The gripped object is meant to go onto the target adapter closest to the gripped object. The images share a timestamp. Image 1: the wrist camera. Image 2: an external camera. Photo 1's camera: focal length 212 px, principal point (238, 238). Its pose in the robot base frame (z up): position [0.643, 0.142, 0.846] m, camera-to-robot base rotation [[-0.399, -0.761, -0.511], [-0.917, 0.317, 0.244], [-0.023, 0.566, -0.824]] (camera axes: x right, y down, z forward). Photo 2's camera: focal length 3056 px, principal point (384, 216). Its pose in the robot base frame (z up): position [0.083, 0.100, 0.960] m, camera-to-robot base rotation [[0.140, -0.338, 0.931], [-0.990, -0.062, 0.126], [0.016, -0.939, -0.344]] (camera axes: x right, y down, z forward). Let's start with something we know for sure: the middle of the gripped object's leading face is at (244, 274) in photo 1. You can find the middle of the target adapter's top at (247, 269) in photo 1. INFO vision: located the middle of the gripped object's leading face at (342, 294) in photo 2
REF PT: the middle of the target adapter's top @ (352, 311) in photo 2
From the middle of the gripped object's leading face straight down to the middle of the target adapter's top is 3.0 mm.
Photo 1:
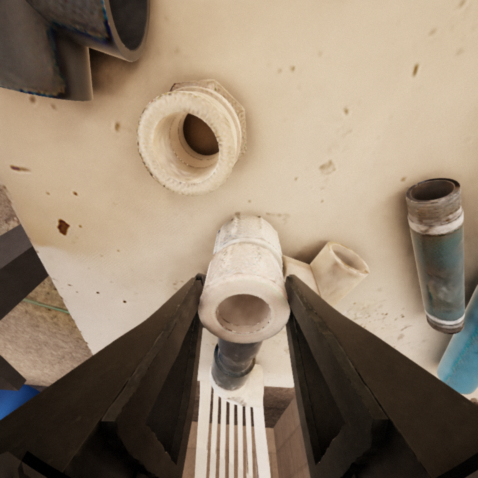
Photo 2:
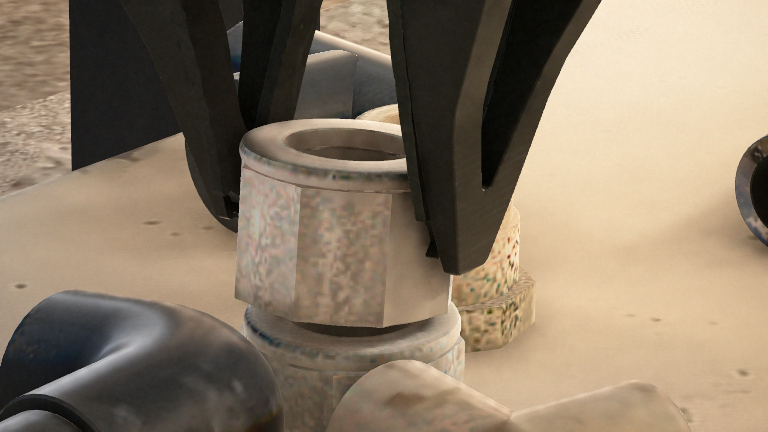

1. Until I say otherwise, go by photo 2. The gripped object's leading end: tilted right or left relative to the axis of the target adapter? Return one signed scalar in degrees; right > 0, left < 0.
-2.9

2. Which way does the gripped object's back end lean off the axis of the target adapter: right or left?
right

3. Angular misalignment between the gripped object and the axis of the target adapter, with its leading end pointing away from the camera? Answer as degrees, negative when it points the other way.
-4.8

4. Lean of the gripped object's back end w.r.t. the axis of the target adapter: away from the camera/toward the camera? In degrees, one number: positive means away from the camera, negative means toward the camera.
4.8

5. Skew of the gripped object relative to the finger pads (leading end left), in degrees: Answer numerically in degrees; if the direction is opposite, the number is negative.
-0.7
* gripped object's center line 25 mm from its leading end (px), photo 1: (243, 311)
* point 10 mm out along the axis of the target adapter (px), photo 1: (247, 283)
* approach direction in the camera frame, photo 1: [0.02, -0.57, 0.82]
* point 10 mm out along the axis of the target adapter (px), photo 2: (352, 257)
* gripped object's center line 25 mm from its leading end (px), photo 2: (351, 154)
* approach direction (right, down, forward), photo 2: [-0.02, 0.94, 0.34]
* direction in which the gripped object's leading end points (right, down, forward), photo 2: [-0.07, 0.96, 0.26]
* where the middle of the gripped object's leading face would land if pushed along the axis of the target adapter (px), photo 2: (342, 310)
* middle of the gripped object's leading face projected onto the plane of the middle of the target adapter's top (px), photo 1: (244, 270)

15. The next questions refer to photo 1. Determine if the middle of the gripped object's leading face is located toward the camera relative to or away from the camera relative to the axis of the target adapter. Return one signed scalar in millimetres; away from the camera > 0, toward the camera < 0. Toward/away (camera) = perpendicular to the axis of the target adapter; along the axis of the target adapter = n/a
0

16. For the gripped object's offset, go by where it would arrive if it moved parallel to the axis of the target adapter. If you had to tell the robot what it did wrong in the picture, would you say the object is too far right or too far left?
I'd say it's too far left.

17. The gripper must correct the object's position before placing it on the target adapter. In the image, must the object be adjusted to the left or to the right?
To the right
